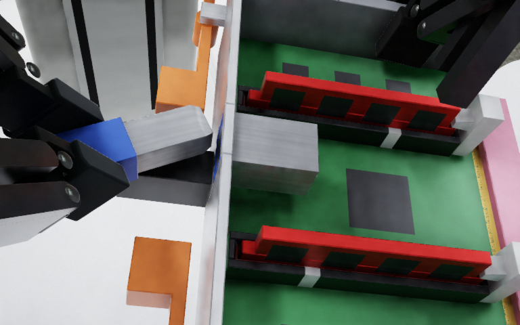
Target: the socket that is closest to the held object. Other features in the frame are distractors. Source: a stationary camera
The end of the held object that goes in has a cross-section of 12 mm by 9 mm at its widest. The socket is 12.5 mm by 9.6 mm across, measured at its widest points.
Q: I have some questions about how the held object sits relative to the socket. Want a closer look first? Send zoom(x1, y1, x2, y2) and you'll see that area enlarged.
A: zoom(70, 20, 270, 220)
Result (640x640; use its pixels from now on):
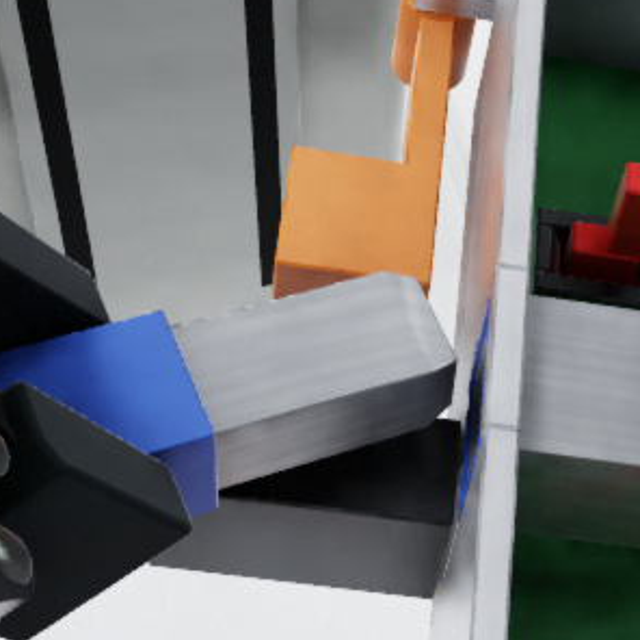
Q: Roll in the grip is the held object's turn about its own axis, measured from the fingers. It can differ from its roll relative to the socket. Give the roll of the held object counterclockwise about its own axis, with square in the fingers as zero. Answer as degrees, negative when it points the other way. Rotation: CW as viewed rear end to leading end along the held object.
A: 0.1
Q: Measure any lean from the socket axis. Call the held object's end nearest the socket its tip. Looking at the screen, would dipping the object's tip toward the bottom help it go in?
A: Yes
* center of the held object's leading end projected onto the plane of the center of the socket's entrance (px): (480, 347)
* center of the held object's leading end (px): (435, 340)
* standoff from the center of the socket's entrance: 4.2 mm
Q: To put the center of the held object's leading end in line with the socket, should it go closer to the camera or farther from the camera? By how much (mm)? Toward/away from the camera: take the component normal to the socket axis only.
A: Can't tell exactly from this view: probably between 11.0 mm closer and 1.0 mm closer. I'd look again from closer, or from another side.
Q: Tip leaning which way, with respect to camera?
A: Away from the camera.
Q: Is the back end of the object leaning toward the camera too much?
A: Yes
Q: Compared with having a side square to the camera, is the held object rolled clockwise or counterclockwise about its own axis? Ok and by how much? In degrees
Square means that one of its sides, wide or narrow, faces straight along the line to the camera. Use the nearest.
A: counterclockwise, 33.6 deg
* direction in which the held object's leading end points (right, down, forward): [0.89, -0.28, 0.35]
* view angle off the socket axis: 85.4 deg
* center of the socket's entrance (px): (474, 407)
